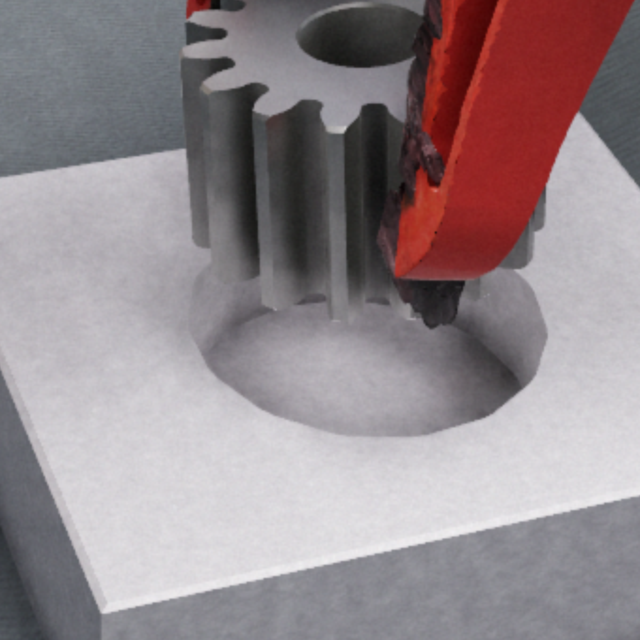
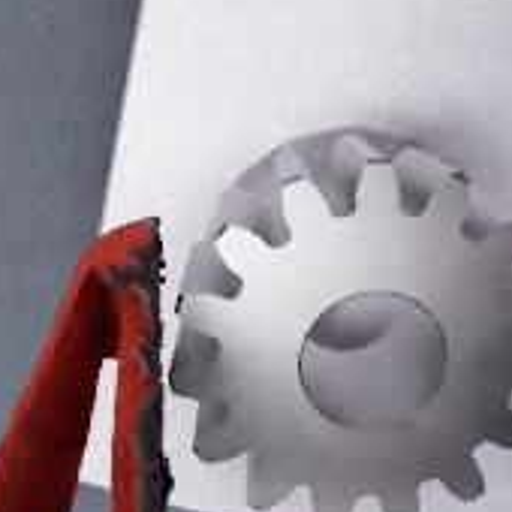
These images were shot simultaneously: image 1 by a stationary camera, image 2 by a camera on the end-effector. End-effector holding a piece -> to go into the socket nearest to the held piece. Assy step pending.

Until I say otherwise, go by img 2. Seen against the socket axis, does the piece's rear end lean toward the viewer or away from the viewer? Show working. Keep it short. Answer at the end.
Leading end at (346, 296)
20 mm back along its center line: (366, 345)
If it were straight, that would be at (347, 353)
The difference has a component of 6.4 px toward the viewer
At about 8.41 px/mm, that's 6.4 / 8.41 = 0.8 mm
Its rear end leans asin(0.8 / 20) = 2° that way, so its leading end points away from the viewer
=> toward
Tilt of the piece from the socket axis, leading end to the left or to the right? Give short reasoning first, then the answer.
Leading end at (346, 296)
20 mm back along its center line: (366, 345)
If it were straight, that would be at (347, 353)
The difference has a component of 19.9 px to the right
At about 9.17 px/mm, that's 19.9 / 9.17 = 2.2 mm
Its rear end leans asin(2.2 / 20) = 6° that way, so its leading end points to the left
=> left
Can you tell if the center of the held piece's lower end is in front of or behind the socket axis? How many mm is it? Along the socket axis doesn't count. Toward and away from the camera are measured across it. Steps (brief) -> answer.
Img 2: leading end at (346, 296), socket at (352, 276)
Img 1: leading end at (367, 223), socket at (367, 317)
Let g be the gap along the axis, d the offset away from img 2's camera, and s the offset to the right in img 2
s ≈ -0.9 mm
In img 2 it looks 2.5 mm out along the axis: 0.29 g + 0.96 d + 0.01 s = 2.5
In img 1 it looks 11.3 mm out along the axis: 0.78 g + 0.4 d + 0.48 s = 11.3
Solving: g = 16.2 mm, d = -2.3 mm
=> 2.3 mm in front
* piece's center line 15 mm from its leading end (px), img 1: (365, 115)
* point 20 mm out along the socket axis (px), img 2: (353, 322)
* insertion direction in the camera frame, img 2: [0.13, -0.06, 0.99]
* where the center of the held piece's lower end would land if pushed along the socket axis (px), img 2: (345, 262)
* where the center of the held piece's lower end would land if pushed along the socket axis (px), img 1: (357, 327)
